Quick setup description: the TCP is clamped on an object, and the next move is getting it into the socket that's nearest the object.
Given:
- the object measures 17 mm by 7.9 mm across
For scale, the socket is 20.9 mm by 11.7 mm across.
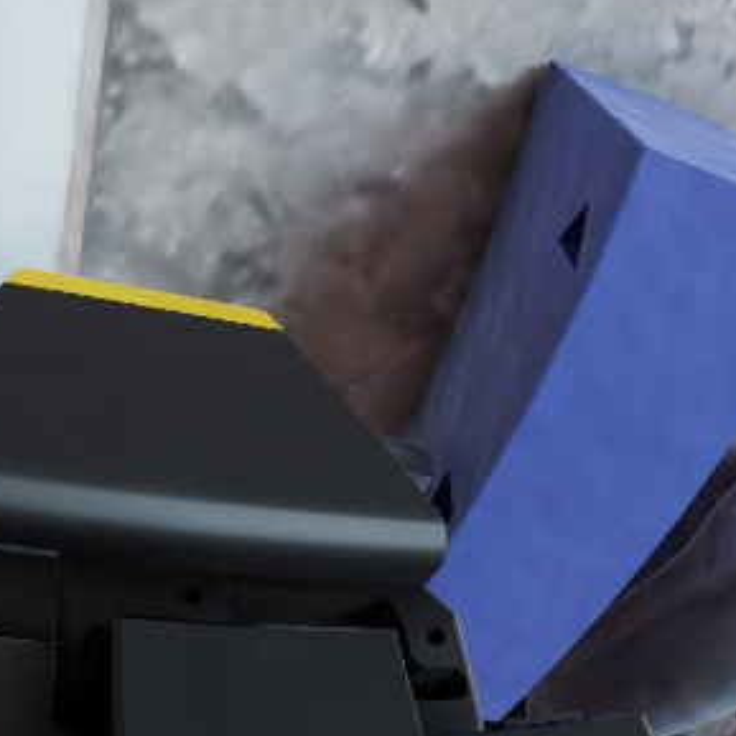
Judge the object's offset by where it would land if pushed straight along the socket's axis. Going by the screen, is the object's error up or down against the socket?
The error is up on the screen.

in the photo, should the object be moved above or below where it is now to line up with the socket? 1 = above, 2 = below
2

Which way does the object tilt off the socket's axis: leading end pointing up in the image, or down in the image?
Down

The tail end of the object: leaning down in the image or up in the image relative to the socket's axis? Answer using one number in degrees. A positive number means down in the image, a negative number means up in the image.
-4

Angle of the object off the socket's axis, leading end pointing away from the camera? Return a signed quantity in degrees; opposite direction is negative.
6

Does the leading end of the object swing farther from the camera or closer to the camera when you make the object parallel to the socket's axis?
Closer

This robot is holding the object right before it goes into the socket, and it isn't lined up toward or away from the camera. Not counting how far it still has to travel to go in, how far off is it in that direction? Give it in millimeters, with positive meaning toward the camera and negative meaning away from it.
-3.5 mm

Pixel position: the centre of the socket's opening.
(428,530)

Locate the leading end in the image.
(411,495)

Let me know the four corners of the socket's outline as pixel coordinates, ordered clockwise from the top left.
(448,467), (453,514), (406,589), (406,542)

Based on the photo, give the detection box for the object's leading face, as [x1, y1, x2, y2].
[389, 449, 435, 539]

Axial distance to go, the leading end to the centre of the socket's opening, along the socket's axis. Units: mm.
3.8 mm

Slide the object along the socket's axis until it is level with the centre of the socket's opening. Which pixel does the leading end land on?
(430,499)
